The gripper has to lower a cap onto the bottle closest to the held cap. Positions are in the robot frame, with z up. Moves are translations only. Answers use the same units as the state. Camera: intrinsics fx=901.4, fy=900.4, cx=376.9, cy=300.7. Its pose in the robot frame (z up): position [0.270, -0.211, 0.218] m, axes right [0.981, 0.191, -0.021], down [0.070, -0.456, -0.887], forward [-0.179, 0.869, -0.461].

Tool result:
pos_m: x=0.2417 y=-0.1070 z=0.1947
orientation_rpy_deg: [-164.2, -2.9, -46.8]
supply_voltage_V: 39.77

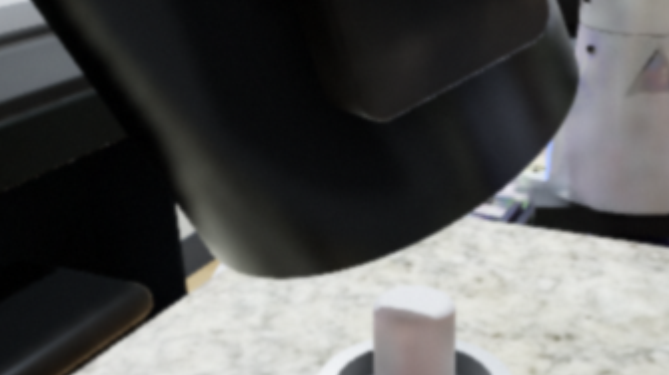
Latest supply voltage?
39.77 V

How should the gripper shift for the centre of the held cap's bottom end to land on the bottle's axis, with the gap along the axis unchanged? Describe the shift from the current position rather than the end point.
x=0.0035 y=0.0040 z=0.0000

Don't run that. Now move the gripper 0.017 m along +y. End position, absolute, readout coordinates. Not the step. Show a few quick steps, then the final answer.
Now at x=0.2417 y=-0.1070 z=0.1947
Move by x=0.0000 y=0.0170 z=0.0000
x: 0.2417 + 0.0000 = 0.2417
y: -0.1070 + 0.0170 = -0.0900
z: 0.1947 + 0.0000 = 0.1947
Answer: x=0.2417 y=-0.0900 z=0.1947
